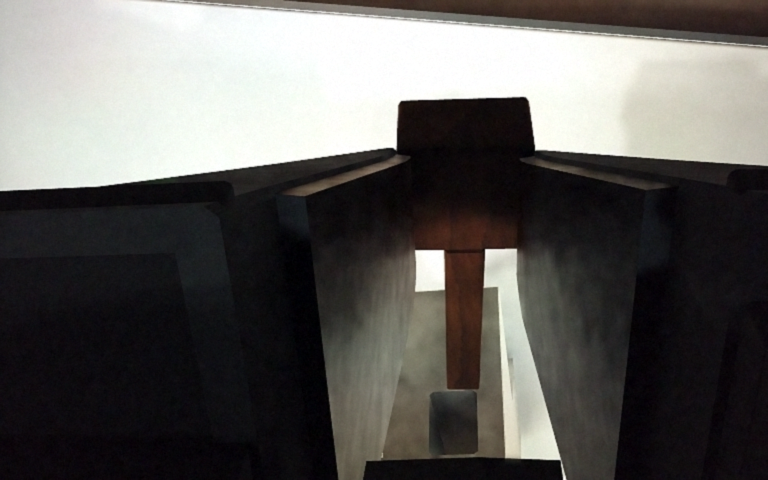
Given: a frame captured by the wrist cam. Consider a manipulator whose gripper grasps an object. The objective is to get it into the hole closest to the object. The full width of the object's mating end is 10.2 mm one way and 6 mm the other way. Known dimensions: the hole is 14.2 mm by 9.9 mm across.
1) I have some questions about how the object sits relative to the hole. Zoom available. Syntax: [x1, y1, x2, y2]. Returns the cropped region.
[270, 150, 600, 480]
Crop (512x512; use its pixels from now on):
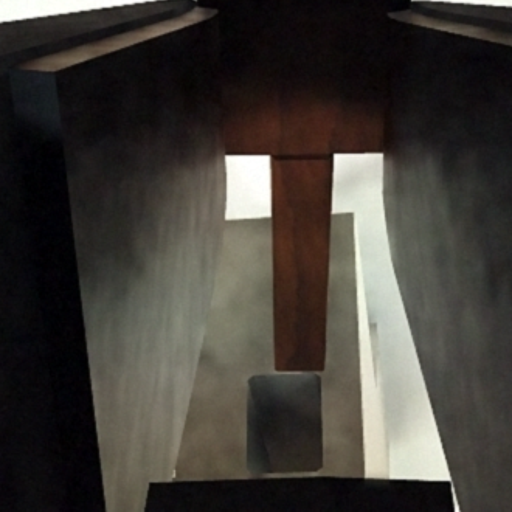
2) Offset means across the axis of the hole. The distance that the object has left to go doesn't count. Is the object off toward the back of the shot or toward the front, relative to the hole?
Toward the front
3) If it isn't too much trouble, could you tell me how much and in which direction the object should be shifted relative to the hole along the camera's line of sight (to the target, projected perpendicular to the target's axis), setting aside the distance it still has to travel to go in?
2.7 mm away from the camera
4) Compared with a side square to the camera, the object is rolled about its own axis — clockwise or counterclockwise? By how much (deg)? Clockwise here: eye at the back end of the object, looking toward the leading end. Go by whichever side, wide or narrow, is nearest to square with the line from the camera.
counterclockwise, 2°
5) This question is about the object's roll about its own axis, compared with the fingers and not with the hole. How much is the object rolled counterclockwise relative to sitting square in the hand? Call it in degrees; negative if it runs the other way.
0
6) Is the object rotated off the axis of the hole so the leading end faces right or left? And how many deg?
left, 7°
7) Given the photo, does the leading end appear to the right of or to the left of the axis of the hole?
right
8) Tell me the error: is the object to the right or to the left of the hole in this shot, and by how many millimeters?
To the right, 3.6 millimeters
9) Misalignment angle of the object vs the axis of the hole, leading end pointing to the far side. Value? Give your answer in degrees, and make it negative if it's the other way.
-5
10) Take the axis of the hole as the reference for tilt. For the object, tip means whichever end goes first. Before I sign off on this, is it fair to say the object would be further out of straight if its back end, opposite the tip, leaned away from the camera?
Yes
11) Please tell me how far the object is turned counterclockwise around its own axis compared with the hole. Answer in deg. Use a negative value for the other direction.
+1
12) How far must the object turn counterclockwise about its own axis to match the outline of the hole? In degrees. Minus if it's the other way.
-1
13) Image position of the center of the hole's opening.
(284, 422)
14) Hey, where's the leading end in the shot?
(298, 354)
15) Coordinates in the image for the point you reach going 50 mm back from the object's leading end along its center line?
(300, 41)
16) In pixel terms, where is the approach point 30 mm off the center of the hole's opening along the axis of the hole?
(256, 306)
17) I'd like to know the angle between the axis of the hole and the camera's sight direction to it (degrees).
26°
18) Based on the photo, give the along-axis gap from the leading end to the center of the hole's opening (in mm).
21.8 mm
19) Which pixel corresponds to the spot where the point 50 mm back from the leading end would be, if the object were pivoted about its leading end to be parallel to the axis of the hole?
(243, 83)
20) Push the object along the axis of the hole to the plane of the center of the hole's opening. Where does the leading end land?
(315, 434)
